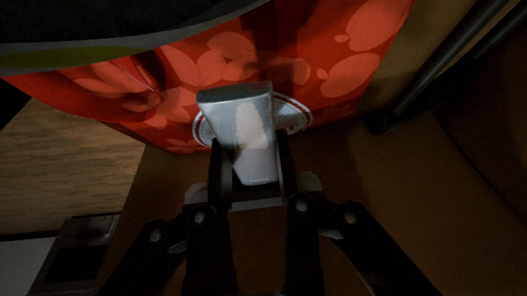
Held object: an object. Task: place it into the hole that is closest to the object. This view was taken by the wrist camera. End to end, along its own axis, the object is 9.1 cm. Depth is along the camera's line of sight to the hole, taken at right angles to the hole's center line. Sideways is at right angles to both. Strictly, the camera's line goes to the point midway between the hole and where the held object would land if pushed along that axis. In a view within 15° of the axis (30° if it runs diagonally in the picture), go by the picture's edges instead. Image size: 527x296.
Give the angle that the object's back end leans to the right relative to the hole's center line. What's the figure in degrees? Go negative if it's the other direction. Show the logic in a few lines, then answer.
Leading end at (260, 179)
50 mm back along its center line: (250, 147)
If it were straight, that would be at (249, 146)
The difference has a component of 0.9 px to the right
At about 1.69 px/mm, that's 0.9 / 1.69 = 0.5 mm
Its back end leans asin(0.5 / 50) = 1° that way, so its leading end points to the left
Final answer: 1
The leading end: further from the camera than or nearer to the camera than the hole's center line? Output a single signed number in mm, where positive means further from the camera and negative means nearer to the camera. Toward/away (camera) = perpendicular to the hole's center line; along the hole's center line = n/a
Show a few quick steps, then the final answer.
Leading end at (260, 179), hole at (255, 183)
Gap along the axis ≈ 1.7 mm
Pushed straight in, it lands at (260, 179)
Its miss has a component of 1.5 px further from the camera
Scale that way ≈ 1.11 px/mm
Offset = 1.5 / 1.11 = 1.4 mm
Final answer: 1.4
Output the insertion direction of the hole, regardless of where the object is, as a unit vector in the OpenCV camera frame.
[0.11, 0.53, 0.84]
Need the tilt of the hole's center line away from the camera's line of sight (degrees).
23 degrees
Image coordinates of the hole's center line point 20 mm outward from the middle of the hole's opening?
(251, 173)
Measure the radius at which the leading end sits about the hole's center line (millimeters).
5.4 mm
